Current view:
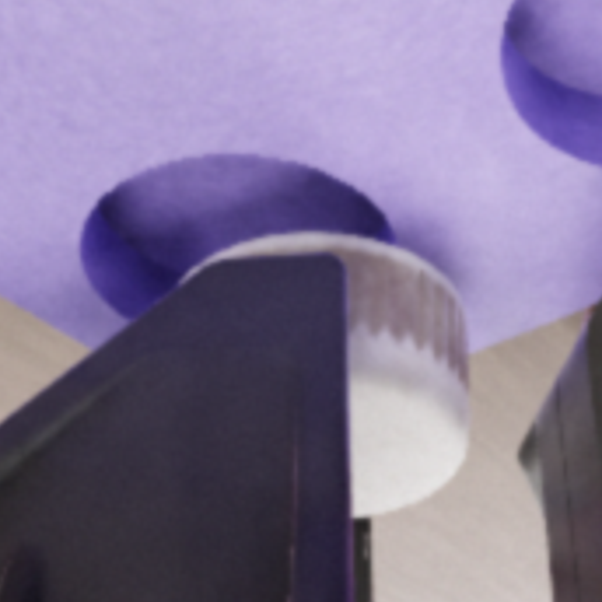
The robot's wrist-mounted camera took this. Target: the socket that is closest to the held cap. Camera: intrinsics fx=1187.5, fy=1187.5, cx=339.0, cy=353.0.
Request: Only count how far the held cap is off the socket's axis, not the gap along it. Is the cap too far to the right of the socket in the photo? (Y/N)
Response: Y
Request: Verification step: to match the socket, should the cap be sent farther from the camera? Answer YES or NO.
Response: NO
